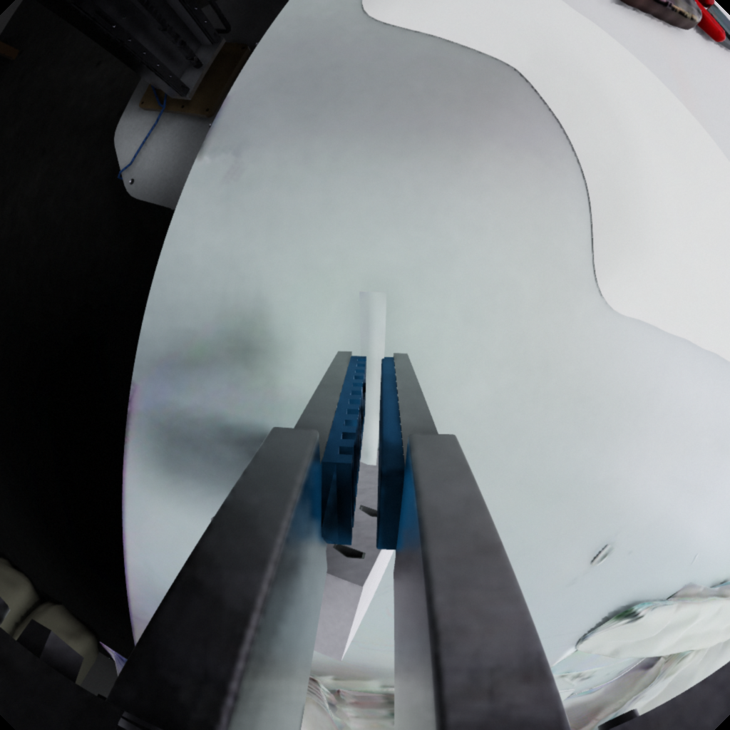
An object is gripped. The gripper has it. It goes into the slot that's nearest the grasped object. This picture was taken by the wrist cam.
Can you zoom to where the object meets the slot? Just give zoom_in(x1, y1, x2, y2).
zoom_in(290, 350, 490, 550)
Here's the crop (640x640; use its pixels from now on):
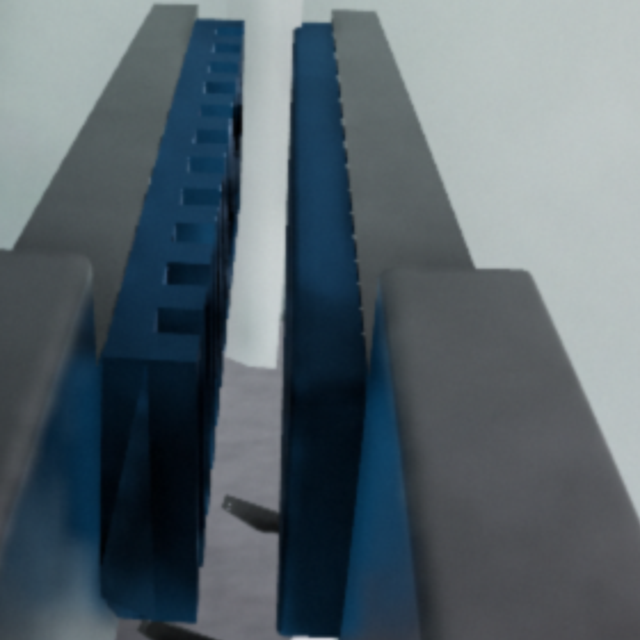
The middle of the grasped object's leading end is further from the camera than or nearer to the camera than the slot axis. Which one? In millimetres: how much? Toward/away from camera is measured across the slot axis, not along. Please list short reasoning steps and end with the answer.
Leading end at (249, 362), slot at (263, 519)
Gap along the axis ≈ 16.0 mm
Pushed straight in, it lands at (220, 500)
Its miss has a component of 9.6 px further from the camera
Scale that way ≈ 6.02 px/mm
Offset = 9.6 / 6.02 = 1.6 mm
So: Further, 1.6 mm
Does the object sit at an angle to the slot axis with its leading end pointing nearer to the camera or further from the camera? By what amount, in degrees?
Further, 7 degrees
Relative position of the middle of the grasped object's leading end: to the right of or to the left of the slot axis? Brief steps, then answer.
Leading end at (249, 362), slot at (263, 519)
Gap along the axis ≈ 16.0 mm
Pushed straight in, it lands at (220, 500)
Its miss has a component of 45.5 px to the left
Scale that way ≈ 10.47 px/mm
Offset = 45.5 / 10.47 = 4.3 mm
So: Left
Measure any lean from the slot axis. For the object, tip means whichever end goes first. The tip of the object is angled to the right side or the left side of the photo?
It is angled to the right side.
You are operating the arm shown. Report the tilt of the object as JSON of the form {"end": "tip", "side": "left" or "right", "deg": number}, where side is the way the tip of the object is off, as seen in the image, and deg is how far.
{"end": "tip", "side": "right", "deg": 8}
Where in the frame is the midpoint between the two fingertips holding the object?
(261, 109)
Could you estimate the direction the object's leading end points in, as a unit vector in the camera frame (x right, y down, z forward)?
[-0.02, 0.94, 0.33]
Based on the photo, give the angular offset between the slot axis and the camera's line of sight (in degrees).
53 degrees
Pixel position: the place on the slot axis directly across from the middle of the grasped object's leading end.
(295, 380)
